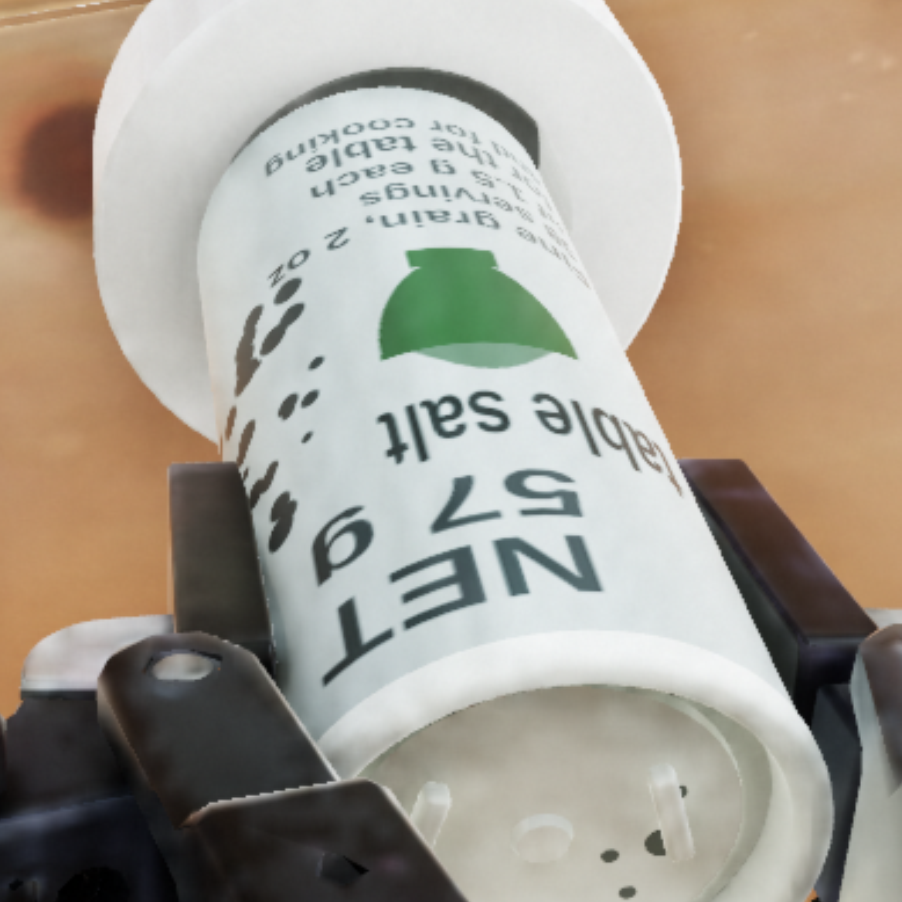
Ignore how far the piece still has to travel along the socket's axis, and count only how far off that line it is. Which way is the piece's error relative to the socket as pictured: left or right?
Left

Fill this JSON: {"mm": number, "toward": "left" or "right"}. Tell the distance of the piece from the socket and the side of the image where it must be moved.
{"mm": 2.0, "toward": "right"}
